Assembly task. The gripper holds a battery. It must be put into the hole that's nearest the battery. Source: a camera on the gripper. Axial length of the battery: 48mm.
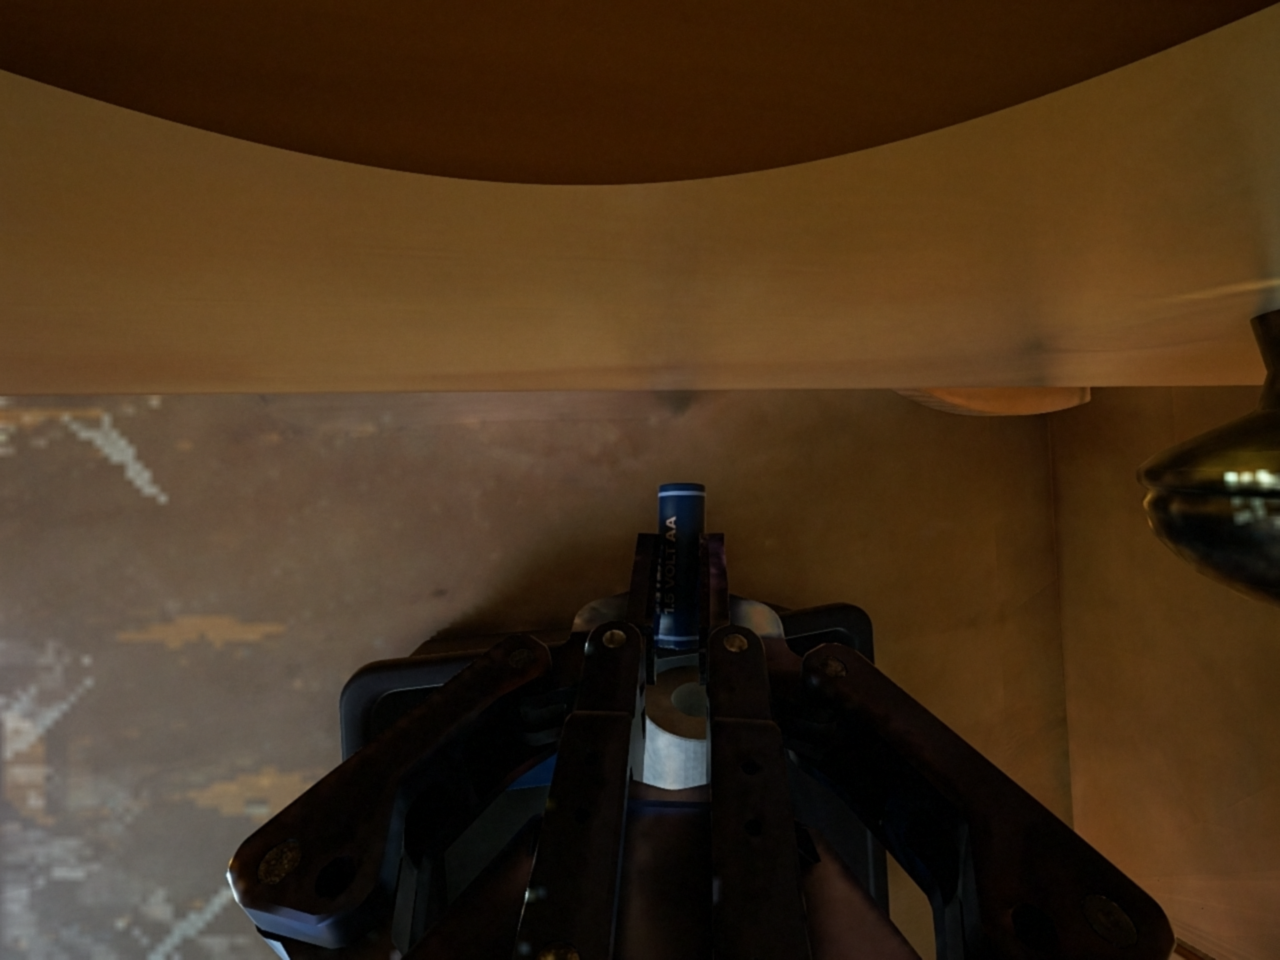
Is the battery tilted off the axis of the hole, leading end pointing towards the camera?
Yes
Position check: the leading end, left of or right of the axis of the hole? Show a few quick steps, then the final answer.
Leading end at (678, 647), hole at (696, 698)
Gap along the axis ≈ 17.2 mm
Pushed straight in, it lands at (678, 697)
Its miss has a component of 18.9 px left
Scale that way ≈ 3.33 px/mm
Offset = 18.9 / 3.33 = 5.7 mm
So: Left
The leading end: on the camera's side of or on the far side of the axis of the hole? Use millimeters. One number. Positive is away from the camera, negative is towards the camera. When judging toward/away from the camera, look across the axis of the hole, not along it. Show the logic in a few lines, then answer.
Leading end at (678, 647), hole at (696, 698)
Gap along the axis ≈ 17.2 mm
Pushed straight in, it lands at (678, 697)
Its miss has a component of 0.0 px away from the camera
Scale that way ≈ 2.17 px/mm
Offset = 0.0 / 2.17 = 0.0 mm
So: 0.0
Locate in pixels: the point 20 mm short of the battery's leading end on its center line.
(679, 579)
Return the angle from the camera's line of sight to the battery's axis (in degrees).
78
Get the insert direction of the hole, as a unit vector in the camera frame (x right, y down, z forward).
[0.01, 0.96, 0.27]
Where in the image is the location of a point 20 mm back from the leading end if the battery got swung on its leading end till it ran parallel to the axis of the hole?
(679, 585)
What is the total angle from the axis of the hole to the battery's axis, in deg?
20
